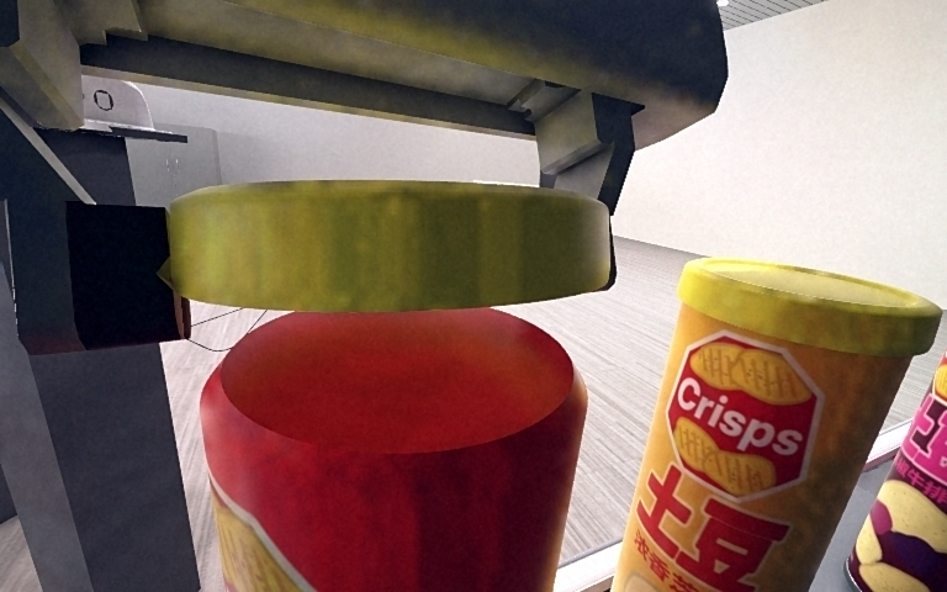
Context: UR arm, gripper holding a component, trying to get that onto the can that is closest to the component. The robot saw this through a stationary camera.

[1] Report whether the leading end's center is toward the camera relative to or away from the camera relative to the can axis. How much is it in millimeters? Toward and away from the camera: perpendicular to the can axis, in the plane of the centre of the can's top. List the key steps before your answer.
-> Leading end at (409, 274), can at (410, 344)
Gap along the axis ≈ 12.7 mm
Pushed straight on, it lands at (407, 335)
Its miss has a component of 9.1 px away from the camera
Scale that way ≈ 2.08 px/mm
Offset = 9.1 / 2.08 = 4.4 mm
Answer: 4.4 mm away
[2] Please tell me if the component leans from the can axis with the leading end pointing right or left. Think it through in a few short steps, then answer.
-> Leading end at (409, 274)
10 mm back along its center line: (408, 221)
If it were straight, that would be at (411, 221)
The difference has a component of 3.1 px left
At about 5.48 px/mm, that's 3.1 / 5.48 = 0.6 mm
Its tail end leans asin(0.6 / 10) = 3° that way, so its leading end points right
Answer: right
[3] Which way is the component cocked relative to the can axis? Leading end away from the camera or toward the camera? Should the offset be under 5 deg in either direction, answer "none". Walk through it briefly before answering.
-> Leading end at (409, 274)
10 mm back along its center line: (408, 221)
If it were straight, that would be at (411, 221)
The difference has a component of 0.9 px away from the camera
At about 0.65 px/mm, that's 0.9 / 0.65 = 1.4 mm
Its tail end leans asin(1.4 / 10) = 8° that way, so its leading end points toward the camera
Answer: toward
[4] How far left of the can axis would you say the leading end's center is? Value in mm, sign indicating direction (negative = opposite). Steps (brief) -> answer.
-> Leading end at (409, 274), can at (410, 344)
Gap along the axis ≈ 12.7 mm
Pushed straight on, it lands at (407, 335)
Its miss has a component of 2.7 px left
Scale that way ≈ 5.19 px/mm
Offset = 2.7 / 5.19 = 0.5 mm
Answer: 0.5
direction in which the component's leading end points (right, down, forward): [0.00, 0.99, 0.16]
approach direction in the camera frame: [-0.08, 0.95, 0.29]
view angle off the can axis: 66 deg
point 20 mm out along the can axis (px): (413, 240)
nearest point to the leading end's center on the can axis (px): (412, 280)
